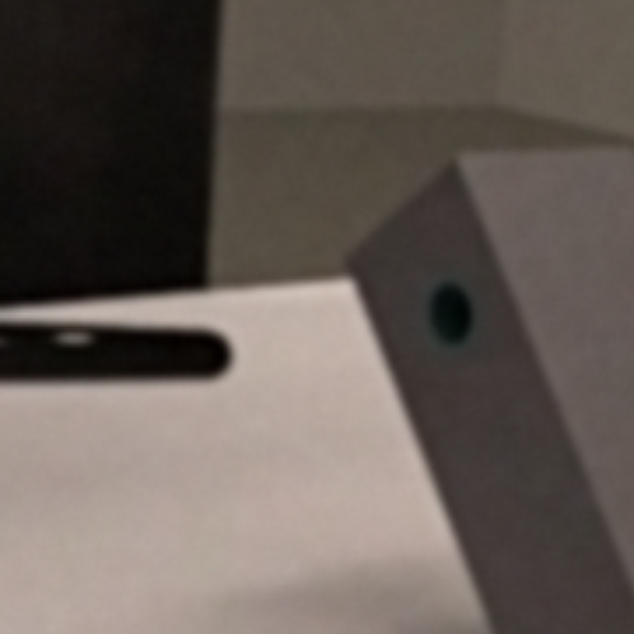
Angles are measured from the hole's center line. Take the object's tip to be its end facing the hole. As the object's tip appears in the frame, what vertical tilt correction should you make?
Tip tilted up

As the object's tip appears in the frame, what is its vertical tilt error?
Tip tilted down

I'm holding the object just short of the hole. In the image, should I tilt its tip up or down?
Up

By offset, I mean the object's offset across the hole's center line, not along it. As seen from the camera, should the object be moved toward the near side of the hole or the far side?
near

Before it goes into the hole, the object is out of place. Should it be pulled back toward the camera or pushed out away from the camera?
Pulled back

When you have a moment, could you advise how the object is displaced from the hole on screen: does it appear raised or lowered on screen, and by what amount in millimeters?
Lowered, 2 mm

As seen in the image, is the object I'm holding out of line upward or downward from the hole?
downward

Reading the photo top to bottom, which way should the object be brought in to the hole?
Toward the top
